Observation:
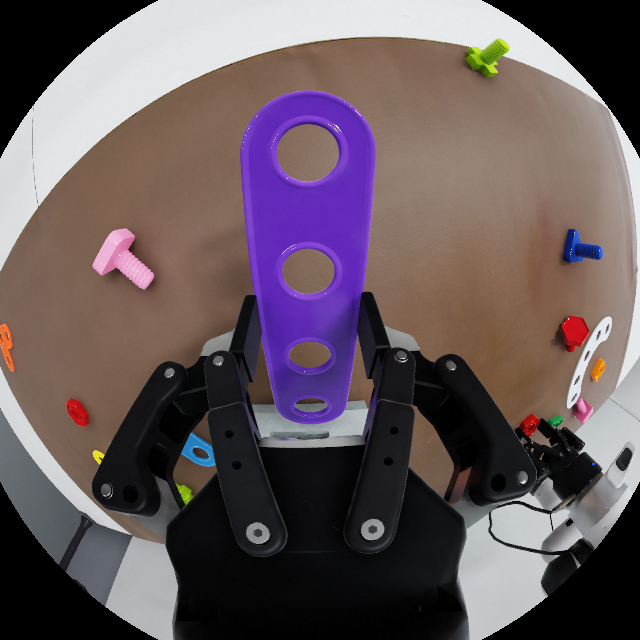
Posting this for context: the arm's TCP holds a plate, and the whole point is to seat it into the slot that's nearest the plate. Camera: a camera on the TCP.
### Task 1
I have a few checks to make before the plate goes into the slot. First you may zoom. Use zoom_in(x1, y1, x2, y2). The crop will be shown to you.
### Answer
zoom_in(140, 210, 470, 540)
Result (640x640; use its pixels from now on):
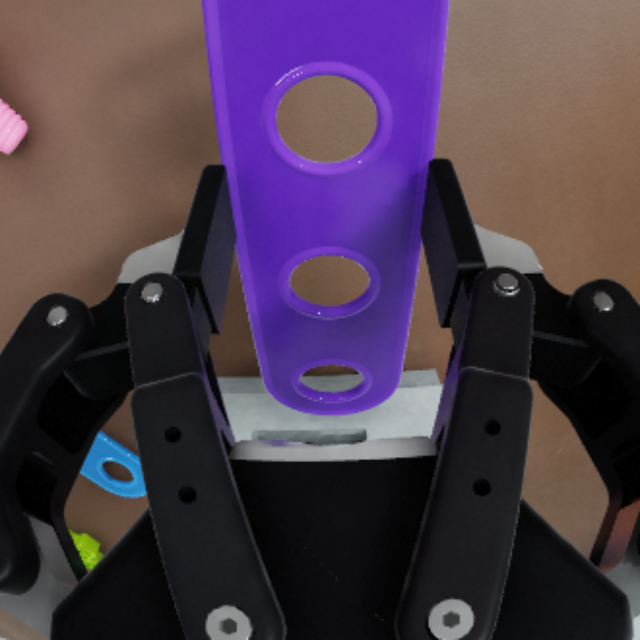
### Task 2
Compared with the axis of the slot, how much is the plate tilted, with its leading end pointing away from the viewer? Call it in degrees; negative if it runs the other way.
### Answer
-4
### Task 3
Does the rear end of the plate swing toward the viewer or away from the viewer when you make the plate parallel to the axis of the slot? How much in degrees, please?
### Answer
toward, 4°
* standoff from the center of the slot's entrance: 11 mm
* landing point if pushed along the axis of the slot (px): (333, 423)
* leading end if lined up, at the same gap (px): (306, 427)
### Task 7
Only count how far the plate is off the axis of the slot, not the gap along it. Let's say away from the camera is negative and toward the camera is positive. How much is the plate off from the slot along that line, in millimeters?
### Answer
-5 mm
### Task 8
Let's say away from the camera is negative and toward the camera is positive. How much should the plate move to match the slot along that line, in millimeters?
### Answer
+5 mm
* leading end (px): (332, 412)
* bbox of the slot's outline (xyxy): [250, 427, 368, 445]
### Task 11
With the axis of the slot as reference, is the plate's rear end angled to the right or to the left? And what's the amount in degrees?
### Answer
right, 2°
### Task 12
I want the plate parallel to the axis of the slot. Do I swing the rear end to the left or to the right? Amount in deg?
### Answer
left, 2°
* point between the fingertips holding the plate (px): (327, 183)
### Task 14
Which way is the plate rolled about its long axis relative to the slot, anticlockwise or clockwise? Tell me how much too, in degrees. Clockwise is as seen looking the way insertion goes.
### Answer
clockwise, 1°
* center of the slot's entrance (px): (308, 437)
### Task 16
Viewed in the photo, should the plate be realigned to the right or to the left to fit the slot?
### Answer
Left
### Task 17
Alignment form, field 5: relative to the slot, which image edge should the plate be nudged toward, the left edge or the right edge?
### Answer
Left edge
